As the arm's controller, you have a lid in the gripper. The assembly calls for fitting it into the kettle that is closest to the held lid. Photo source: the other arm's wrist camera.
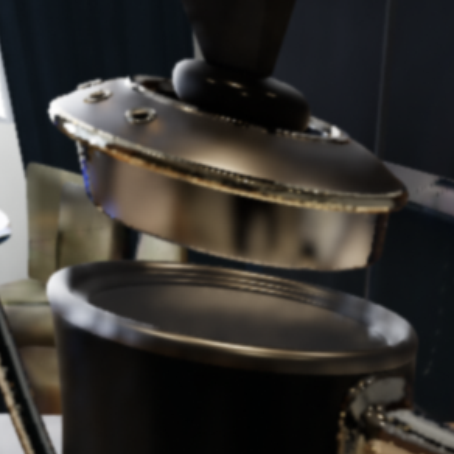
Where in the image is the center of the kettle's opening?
(247, 300)
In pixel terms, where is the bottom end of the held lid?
(244, 222)
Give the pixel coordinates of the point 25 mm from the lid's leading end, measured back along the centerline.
(243, 92)
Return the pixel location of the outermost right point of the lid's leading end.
(380, 251)
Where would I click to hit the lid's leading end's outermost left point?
(88, 190)
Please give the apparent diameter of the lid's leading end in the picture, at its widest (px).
302 px
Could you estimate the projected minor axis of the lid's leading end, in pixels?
68 px
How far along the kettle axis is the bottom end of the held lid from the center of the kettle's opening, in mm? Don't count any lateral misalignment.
16.6 mm
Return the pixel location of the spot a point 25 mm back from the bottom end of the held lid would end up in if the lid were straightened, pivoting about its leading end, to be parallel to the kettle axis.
(241, 91)
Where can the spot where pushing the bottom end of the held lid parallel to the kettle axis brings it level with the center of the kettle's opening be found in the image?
(246, 296)
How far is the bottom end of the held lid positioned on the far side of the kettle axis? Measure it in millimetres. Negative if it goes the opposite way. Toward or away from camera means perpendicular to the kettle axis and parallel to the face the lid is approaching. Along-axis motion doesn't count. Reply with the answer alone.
4.9
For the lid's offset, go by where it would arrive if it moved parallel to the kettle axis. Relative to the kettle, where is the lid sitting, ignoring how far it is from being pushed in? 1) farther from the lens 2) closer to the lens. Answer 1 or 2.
1
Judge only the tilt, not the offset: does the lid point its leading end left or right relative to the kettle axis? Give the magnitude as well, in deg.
Left, 1 degree
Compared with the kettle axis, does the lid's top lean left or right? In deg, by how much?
Right, 1 degree
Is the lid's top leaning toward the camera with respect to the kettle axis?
Yes
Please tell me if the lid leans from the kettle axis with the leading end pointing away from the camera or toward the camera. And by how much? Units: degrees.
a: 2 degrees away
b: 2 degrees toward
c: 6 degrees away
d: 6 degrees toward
c
